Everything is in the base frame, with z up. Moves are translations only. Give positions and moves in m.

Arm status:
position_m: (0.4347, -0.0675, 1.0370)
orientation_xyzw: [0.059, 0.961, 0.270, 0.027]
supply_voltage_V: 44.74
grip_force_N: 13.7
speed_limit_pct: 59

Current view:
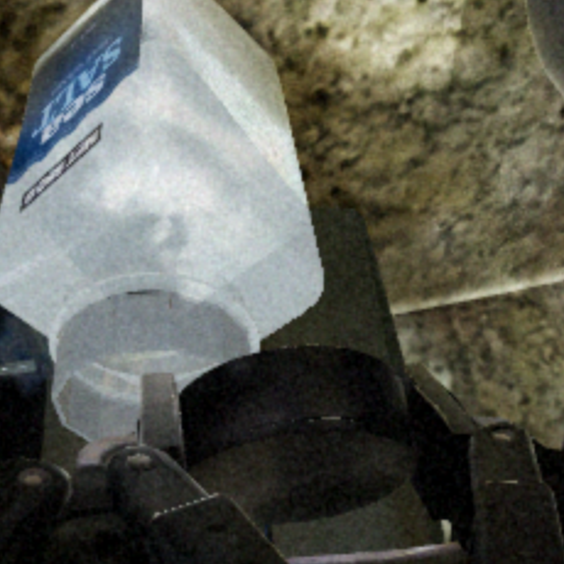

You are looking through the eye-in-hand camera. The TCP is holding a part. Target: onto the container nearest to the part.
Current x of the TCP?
0.4347 m
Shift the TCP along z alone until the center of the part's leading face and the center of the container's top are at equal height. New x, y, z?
(0.4347, -0.0675, 1.0316)
